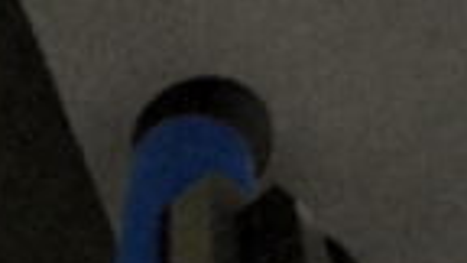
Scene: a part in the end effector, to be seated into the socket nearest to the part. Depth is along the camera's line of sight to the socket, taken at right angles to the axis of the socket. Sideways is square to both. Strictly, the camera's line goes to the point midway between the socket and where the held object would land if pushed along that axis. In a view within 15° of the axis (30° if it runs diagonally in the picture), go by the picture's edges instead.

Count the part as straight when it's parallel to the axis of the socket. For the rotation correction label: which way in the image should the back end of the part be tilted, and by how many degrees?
Right, 12.2°
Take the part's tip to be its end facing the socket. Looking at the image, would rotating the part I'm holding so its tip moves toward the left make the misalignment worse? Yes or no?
No
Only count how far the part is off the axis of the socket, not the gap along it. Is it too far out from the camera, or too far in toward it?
Too far in toward the camera, 3.0 mm.
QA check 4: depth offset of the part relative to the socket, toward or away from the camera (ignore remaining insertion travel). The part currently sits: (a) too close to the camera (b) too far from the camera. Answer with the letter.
a
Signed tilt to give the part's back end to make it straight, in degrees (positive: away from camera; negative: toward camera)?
+5.4°
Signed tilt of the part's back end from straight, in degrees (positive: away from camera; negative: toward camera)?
-5.4°
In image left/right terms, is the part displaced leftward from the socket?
Yes
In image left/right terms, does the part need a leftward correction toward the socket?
No
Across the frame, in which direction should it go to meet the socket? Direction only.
right
